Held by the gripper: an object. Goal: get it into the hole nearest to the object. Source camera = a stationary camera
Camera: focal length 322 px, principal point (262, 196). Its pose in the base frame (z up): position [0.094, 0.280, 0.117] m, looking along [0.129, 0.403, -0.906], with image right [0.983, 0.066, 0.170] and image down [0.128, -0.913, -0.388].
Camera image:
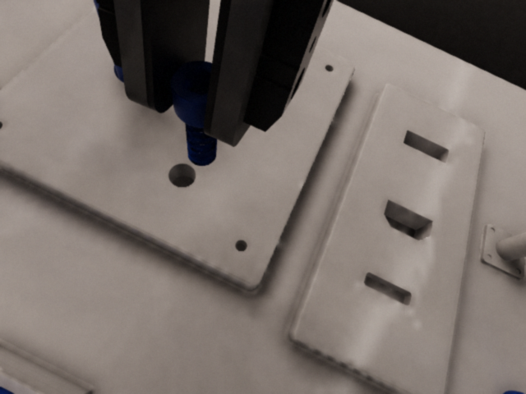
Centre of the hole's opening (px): (182, 175)
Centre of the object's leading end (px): (202, 154)
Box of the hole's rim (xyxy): [168, 164, 195, 186]
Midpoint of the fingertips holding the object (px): (205, 76)
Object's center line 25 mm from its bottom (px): (201, 92)
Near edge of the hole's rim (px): (183, 187)
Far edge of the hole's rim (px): (181, 163)
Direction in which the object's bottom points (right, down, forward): [-0.16, 0.43, 0.89]
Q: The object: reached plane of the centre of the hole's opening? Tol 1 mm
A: No
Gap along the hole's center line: 20 mm
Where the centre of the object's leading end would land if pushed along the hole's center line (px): (202, 184)
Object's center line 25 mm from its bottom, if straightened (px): (202, 96)
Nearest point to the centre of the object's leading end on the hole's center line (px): (178, 144)
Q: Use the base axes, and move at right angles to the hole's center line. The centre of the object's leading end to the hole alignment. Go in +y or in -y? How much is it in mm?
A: +y, 2 mm
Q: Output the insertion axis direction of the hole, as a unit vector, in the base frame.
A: [0.00, 0.00, -1.00]
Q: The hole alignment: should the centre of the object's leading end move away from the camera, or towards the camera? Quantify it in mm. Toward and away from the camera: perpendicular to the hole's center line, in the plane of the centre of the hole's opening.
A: Away, 4 mm
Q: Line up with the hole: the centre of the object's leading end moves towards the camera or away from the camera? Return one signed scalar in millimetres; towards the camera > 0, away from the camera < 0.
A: -4
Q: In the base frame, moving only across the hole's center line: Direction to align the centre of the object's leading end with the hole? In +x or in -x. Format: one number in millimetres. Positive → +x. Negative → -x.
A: -7
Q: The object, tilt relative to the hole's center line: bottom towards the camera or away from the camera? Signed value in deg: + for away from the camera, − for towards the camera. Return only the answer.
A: -2.8
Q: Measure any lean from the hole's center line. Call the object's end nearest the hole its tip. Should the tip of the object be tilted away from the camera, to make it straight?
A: Yes
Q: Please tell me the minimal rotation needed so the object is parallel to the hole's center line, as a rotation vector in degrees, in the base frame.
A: [3, 1, 0]
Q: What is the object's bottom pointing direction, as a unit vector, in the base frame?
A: [0.01, -0.05, -1.00]
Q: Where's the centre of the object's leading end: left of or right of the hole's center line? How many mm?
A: Right, 7 mm
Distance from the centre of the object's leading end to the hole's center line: 8 mm
